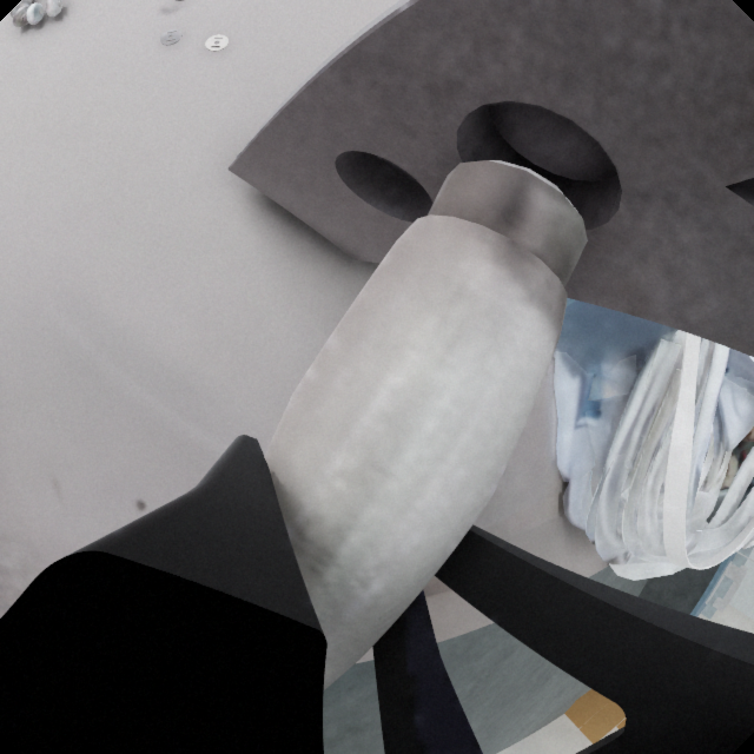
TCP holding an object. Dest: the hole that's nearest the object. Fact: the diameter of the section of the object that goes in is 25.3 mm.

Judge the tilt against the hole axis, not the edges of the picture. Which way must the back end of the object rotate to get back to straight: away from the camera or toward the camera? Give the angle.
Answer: Toward the camera, 4.2°
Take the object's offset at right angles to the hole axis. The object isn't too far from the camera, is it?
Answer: No, it isn't.
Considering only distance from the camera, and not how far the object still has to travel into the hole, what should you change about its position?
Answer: Move it farther from the camera
